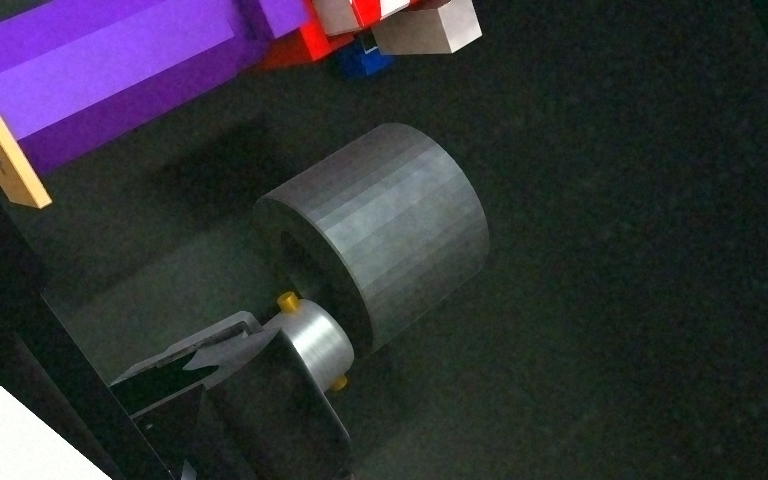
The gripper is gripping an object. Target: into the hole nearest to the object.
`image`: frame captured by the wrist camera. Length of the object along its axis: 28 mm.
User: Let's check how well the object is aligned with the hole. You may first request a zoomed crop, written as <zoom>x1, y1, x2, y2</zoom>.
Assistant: <zoom>220, 130, 490, 400</zoom>
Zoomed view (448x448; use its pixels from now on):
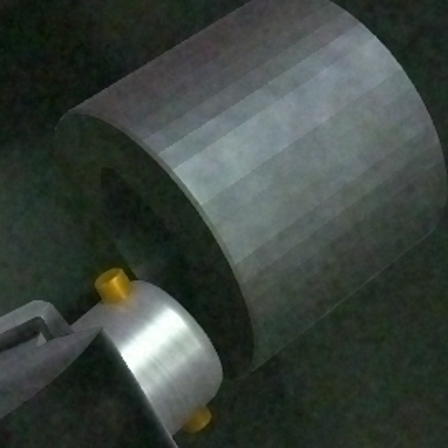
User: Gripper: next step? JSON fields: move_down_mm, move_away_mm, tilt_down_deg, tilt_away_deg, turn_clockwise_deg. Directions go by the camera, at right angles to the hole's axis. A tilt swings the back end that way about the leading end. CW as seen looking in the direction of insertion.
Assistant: {"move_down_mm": -11.7, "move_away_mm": 14.2, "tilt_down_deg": -5, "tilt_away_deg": 0, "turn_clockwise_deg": 0}
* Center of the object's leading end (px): (175, 333)
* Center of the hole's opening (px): (148, 250)
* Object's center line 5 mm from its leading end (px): (148, 356)
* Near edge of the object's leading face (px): (198, 319)
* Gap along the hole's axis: 9 mm
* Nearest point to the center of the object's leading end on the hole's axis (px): (99, 283)
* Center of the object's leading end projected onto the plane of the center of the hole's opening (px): (226, 296)
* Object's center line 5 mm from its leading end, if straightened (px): (146, 354)
